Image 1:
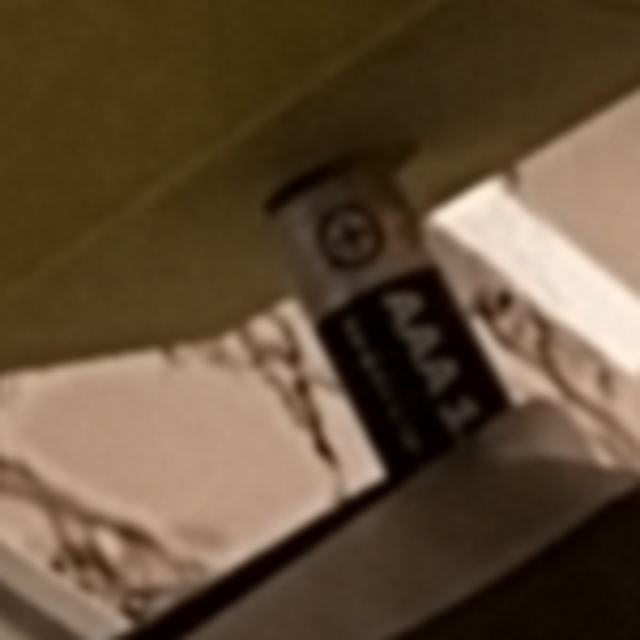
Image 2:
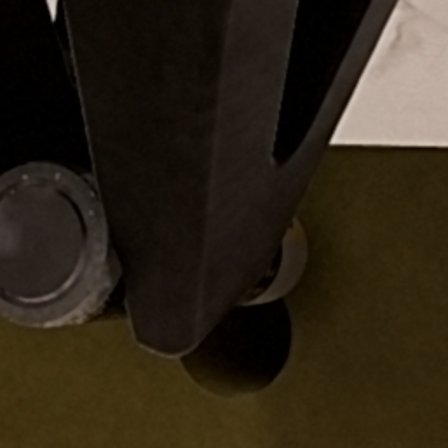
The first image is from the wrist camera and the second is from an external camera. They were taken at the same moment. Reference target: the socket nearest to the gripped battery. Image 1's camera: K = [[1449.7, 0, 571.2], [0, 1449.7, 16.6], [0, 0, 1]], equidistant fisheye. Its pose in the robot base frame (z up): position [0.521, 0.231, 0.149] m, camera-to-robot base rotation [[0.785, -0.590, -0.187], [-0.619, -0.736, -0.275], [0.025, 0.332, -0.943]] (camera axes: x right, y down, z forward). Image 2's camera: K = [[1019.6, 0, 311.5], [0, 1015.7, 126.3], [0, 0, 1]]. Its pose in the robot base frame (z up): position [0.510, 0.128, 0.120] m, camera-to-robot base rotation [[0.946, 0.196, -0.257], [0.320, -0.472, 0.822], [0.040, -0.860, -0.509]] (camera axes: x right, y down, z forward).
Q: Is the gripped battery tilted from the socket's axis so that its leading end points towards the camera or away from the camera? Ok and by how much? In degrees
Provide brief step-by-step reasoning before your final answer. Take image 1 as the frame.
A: Leading end at (322, 189)
10 mm back along its center line: (384, 312)
If it were straight, that would be at (377, 317)
The difference has a component of 1.2 px towards the camera
At about 2.16 px/mm, that's 1.2 / 2.16 = 0.6 mm
Its back end leans asin(0.6 / 10) = 3° that way, so its leading end points away from the camera
Answer: 3° away
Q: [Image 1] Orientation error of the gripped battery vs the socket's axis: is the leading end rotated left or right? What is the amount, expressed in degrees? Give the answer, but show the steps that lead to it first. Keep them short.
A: Leading end at (322, 189)
10 mm back along its center line: (384, 312)
If it were straight, that would be at (377, 317)
The difference has a component of 8.9 px right
At about 14.34 px/mm, that's 8.9 / 14.34 = 0.6 mm
Its back end leans asin(0.6 / 10) = 3° that way, so its leading end points left
Answer: 3° left
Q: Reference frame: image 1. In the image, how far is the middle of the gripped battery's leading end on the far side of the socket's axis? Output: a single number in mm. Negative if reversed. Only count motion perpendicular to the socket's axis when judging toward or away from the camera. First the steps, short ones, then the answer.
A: Image 1: leading end at (322, 189), socket at (342, 179)
Image 2: leading end at (262, 251), socket at (231, 332)
Let g be the gap along the axis, d the offset away from image 1's camera, and s the offset to the right in image 1
s ≈ -1.7 mm
In image 1 it looks 0.1 mm out along the axis: 0.97 g + 0.24 d = 0.1
In image 2 it looks -7.5 mm across the axis (down is positive): 0.67 d + 0.74 s = -7.5
Solving: g = 2.4 mm, d = -9.3 mm
Answer: -9.3
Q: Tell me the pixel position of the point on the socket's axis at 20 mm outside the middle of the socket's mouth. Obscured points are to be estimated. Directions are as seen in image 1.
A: (446, 416)
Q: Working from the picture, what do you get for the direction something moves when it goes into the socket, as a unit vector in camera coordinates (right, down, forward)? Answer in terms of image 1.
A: [-0.42, -0.86, 0.28]
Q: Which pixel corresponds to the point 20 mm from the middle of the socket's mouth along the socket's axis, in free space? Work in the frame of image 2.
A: (129, 347)
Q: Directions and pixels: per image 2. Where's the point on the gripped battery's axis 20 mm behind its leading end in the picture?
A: (181, 248)
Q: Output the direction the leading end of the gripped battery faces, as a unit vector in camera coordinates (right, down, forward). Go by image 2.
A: [0.28, 0.13, 0.95]
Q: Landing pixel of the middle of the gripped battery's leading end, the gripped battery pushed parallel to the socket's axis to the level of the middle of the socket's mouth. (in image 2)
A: (271, 251)
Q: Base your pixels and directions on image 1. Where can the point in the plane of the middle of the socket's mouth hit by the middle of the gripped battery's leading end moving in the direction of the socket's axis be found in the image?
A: (309, 159)
